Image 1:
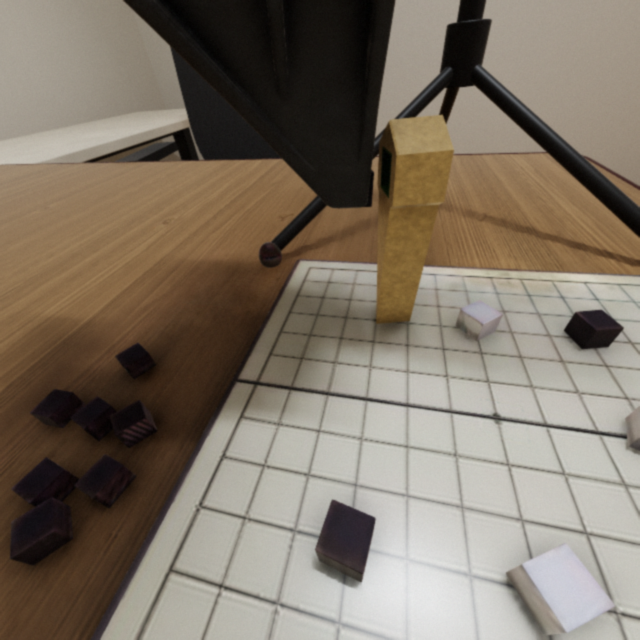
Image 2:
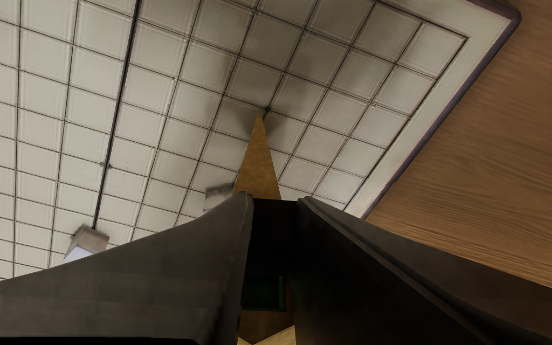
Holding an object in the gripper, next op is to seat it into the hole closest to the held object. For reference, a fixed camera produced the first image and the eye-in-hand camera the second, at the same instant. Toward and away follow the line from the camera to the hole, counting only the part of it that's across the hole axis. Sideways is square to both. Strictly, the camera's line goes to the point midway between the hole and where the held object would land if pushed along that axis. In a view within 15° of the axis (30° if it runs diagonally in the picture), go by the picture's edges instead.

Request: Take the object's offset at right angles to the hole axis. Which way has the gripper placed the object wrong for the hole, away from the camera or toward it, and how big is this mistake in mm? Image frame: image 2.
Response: Away from the camera, 4 mm.
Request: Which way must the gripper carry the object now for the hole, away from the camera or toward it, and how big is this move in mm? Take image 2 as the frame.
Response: Toward the camera, 4 mm.
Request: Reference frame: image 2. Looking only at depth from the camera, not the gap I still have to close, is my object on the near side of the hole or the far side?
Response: It's on the far side.
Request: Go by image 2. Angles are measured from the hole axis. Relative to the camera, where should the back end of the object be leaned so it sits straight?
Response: Away from the camera
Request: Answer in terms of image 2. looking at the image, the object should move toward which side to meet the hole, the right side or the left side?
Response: the left side
